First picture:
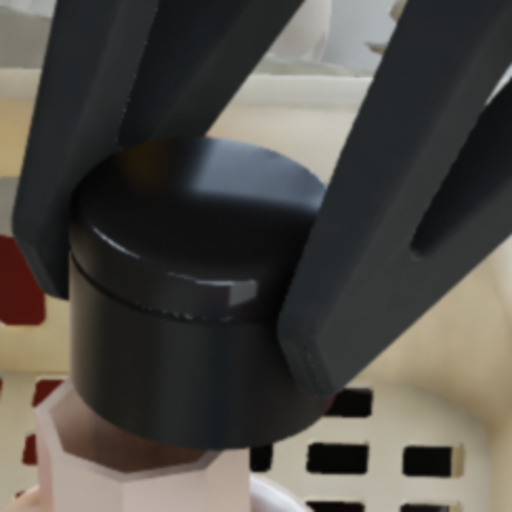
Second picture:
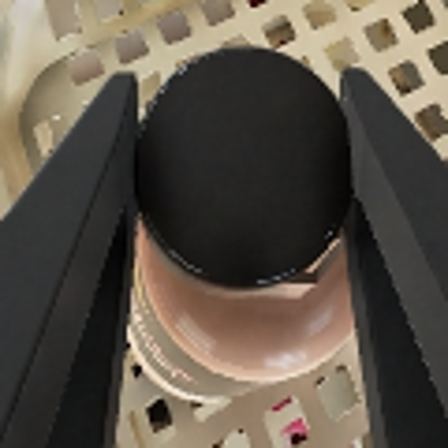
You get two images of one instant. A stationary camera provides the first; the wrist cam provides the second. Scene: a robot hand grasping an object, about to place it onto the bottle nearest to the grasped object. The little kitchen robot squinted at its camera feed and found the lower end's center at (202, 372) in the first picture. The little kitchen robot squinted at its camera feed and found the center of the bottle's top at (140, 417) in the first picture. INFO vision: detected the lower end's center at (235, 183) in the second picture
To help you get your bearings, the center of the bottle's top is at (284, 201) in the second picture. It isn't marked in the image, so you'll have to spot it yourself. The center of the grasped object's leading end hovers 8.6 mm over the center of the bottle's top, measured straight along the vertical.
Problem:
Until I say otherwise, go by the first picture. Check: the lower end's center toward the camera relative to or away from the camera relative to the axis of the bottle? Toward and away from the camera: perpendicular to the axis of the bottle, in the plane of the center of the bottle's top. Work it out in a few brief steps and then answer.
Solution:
The first picture: lower end at (202, 372), bottle at (140, 417)
The second picture: lower end at (235, 183), bottle at (284, 201)
Let g be the gap along the axis, d the offset away from the first picture's camera, and s the offset to the right in the first picture
s ≈ 6.3 mm
In the first picture it looks 4.1 mm out along the axis: 0.8 g + 0.6 d - 0.01 s = 4.1
In the second picture it looks -6.6 mm across the axis (right is positive): 0.93 d - 0.38 s = -6.6
Solving: g = 8.6 mm, d = -4.5 mm
Answer: toward
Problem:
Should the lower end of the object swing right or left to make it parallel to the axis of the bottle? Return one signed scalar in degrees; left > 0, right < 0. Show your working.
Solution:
Lower end at (202, 372)
10 mm back along its center line: (210, 286)
If it were straight, that would be at (200, 288)
The difference has a component of 10.2 px right
At about 10.38 px/mm, that's 10.2 / 10.38 = 1.0 mm
Its top leans asin(1.0 / 10) = 6° that way, so its lower end points left
Answer: -6
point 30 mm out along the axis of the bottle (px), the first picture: (131, 165)
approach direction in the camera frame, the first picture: [0.07, 0.78, 0.62]
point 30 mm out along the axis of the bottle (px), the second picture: (317, 149)
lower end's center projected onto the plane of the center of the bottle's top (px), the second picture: (230, 196)
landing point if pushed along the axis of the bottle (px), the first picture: (204, 442)
